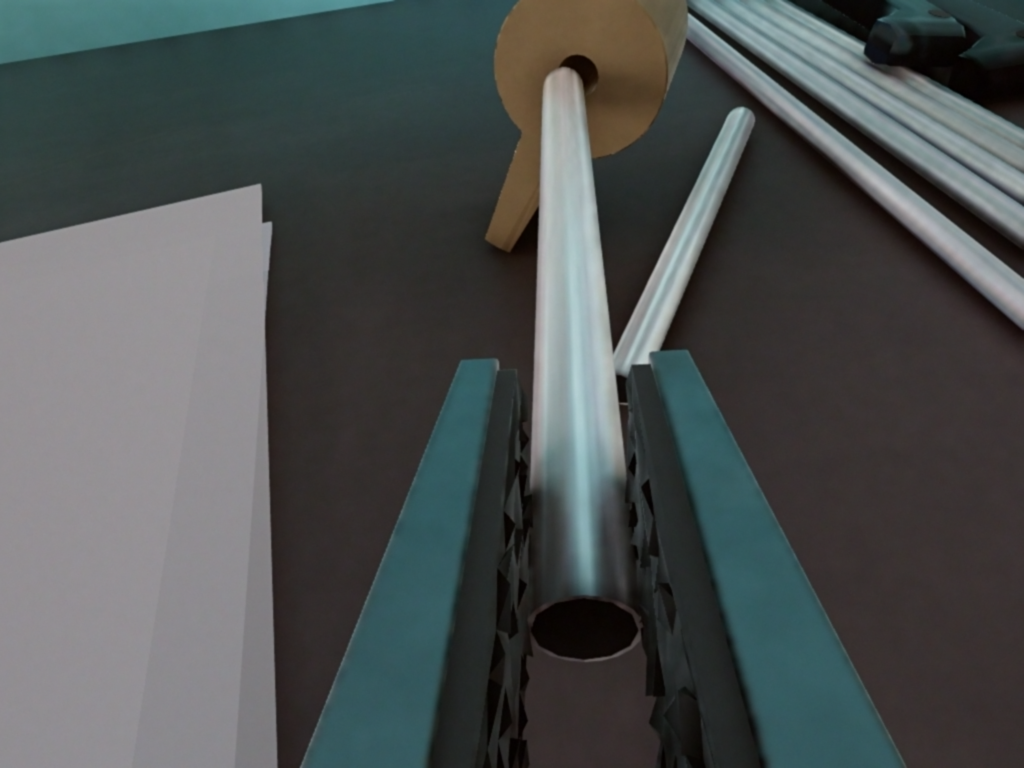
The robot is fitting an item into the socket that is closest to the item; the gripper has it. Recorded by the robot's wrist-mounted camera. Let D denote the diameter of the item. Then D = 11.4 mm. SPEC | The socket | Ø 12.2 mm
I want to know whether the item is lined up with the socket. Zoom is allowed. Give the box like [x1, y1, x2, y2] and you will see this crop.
[470, 30, 640, 200]
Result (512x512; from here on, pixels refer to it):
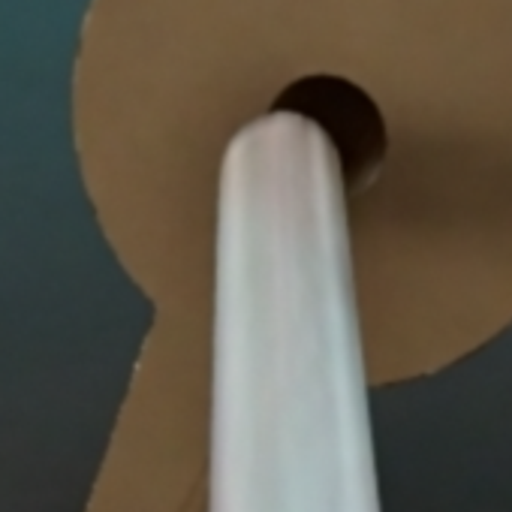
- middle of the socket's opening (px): (324, 139)
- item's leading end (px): (280, 174)
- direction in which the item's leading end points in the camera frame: [0.04, -0.63, 0.78]
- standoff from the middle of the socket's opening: 7.2 mm
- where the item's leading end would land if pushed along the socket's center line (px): (298, 146)
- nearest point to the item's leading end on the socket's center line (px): (307, 168)

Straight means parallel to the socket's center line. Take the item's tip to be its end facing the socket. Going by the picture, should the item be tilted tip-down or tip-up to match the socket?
tip-up

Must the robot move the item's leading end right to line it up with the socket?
yes

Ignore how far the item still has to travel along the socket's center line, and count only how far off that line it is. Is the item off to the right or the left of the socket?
It's off to the left.

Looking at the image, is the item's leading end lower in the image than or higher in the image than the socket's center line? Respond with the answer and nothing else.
lower
